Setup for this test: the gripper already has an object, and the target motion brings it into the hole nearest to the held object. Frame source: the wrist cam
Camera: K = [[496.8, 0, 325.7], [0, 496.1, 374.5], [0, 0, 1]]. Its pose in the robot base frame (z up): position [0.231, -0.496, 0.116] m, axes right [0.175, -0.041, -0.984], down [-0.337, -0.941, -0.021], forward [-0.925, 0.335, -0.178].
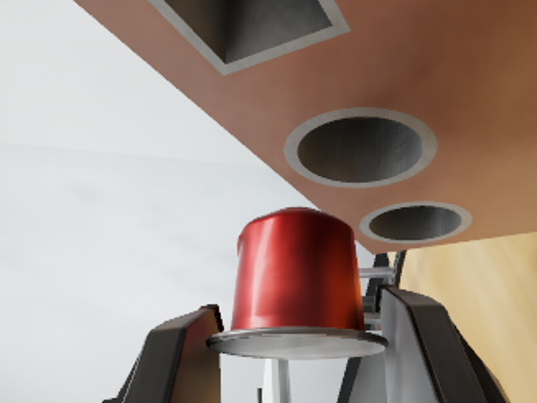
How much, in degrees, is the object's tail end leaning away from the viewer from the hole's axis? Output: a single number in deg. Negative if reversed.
0
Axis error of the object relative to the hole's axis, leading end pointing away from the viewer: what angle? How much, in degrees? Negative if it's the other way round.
0
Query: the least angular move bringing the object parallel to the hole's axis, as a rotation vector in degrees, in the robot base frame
[0, 0, 0]
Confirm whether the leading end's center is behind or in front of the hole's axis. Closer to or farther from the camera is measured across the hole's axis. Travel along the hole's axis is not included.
in front
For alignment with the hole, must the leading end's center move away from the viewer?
yes
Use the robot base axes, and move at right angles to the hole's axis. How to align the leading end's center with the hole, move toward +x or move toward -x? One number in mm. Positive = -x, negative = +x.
4
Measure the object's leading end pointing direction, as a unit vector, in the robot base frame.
[0.26, 0.97, 0.01]
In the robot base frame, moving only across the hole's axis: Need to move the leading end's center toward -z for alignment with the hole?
yes
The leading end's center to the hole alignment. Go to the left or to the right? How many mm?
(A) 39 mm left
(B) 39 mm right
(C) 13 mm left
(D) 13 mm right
D
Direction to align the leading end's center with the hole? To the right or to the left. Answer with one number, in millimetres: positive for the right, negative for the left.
13
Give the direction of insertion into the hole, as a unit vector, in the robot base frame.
[0.26, 0.96, 0.00]
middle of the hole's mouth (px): x=359, y=153
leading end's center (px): x=298, y=217
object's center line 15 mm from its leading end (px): x=298, y=287
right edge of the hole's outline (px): x=422, y=154
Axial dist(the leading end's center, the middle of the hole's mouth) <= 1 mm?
no
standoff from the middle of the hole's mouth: 17 mm
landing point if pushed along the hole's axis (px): x=299, y=138
